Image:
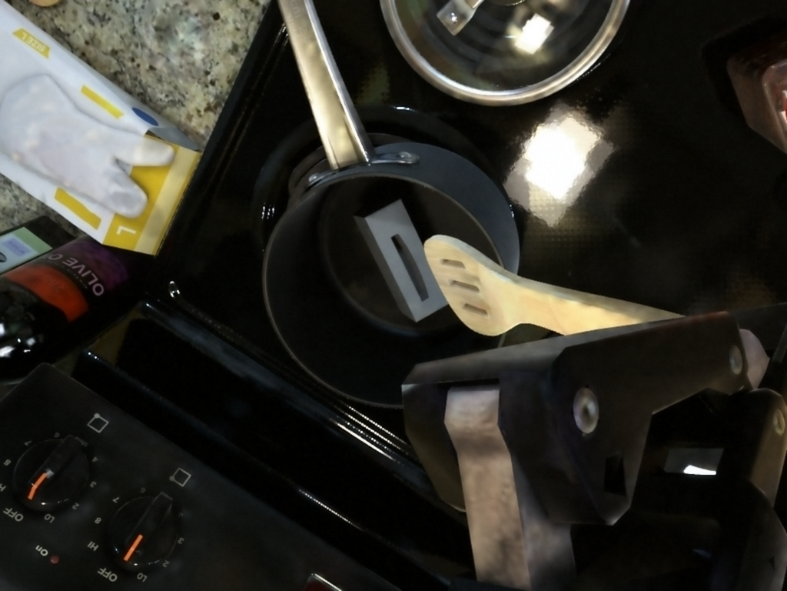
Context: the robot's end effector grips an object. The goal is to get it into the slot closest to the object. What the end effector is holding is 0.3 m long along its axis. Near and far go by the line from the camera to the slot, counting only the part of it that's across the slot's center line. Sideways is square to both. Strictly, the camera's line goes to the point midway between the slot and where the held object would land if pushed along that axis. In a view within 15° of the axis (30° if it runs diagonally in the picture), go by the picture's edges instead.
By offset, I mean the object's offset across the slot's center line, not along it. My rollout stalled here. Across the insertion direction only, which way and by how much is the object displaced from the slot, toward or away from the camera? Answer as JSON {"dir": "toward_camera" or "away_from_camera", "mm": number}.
{"dir": "toward_camera", "mm": 15}
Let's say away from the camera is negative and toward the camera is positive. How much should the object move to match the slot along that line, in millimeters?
-15 mm
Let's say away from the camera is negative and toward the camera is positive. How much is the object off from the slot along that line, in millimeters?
+15 mm
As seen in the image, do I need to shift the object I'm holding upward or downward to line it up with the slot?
downward
